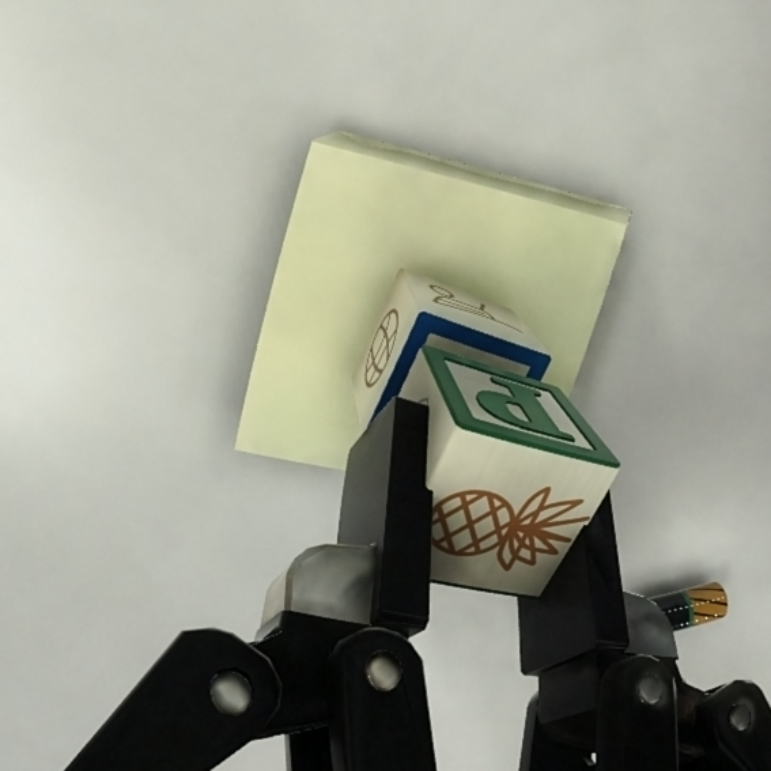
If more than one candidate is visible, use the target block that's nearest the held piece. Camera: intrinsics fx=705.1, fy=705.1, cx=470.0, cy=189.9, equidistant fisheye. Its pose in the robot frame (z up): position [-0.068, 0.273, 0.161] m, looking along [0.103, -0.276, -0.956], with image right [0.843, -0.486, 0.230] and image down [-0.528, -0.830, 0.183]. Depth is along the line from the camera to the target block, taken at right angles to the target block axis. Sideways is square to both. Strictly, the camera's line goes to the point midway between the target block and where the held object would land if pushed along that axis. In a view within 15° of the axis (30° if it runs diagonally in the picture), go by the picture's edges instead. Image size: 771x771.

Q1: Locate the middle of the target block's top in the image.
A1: [458, 399]
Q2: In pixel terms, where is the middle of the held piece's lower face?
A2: [461, 431]
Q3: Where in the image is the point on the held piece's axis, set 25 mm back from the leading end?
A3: [496, 506]
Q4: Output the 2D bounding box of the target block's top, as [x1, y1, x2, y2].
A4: [362, 310, 554, 476]
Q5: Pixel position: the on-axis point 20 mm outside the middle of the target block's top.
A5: [484, 451]
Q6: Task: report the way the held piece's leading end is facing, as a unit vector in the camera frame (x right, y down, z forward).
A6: [-0.24, -0.19, 0.95]
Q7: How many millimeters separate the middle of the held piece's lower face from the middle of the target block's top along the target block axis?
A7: 6 mm
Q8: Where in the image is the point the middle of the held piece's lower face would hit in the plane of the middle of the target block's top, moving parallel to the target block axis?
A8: [454, 416]
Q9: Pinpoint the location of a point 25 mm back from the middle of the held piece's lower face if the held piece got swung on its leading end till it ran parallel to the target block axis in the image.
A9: [495, 506]
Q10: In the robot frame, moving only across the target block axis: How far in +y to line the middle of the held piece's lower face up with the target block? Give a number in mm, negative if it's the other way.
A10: 3
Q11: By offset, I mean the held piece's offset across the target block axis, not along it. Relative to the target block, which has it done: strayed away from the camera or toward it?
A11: away
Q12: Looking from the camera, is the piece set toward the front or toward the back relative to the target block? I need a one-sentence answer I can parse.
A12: It is set toward the back.
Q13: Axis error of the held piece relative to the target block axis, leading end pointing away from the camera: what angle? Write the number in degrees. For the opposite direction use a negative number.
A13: -1
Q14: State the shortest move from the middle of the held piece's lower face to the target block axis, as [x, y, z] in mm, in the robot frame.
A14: [2.7, 2.6, 0.0]
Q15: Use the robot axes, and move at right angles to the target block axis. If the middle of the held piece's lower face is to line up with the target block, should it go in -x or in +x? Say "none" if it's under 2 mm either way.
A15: +x
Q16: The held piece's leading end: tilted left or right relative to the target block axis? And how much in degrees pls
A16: 0°
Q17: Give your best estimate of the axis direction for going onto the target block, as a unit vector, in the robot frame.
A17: [0.00, 0.00, -1.00]
